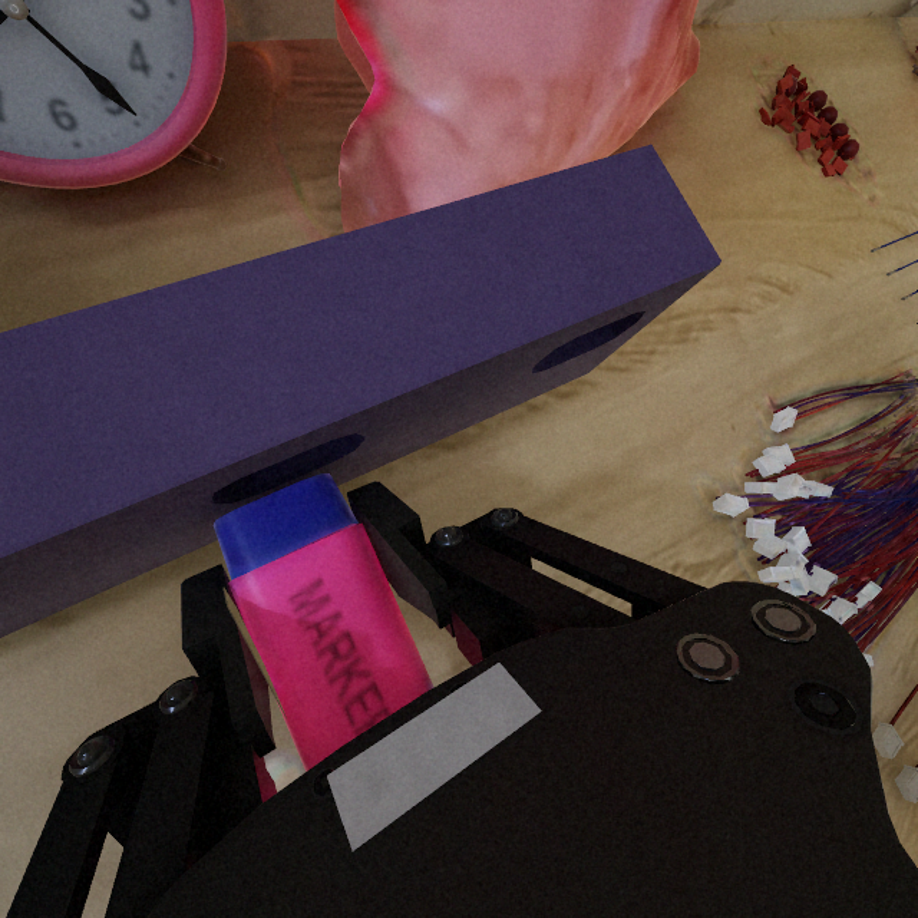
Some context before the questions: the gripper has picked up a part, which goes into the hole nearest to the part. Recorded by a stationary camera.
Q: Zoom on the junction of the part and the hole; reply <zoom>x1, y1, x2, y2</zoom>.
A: <zoom>30, 340, 520, 830</zoom>
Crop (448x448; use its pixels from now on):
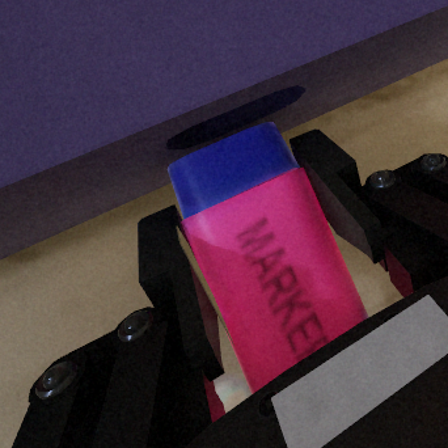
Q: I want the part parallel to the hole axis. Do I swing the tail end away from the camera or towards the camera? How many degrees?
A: 0°
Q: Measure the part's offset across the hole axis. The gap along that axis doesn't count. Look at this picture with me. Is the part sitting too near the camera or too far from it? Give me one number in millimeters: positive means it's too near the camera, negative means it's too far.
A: -6 mm
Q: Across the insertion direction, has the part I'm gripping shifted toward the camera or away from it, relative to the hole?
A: It has shifted away from the camera.
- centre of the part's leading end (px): (223, 145)
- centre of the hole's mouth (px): (239, 118)
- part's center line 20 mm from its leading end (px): (262, 231)
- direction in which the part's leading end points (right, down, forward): [-0.45, -0.89, 0.10]
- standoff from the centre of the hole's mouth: 3 mm
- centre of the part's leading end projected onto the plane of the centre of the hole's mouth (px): (217, 133)
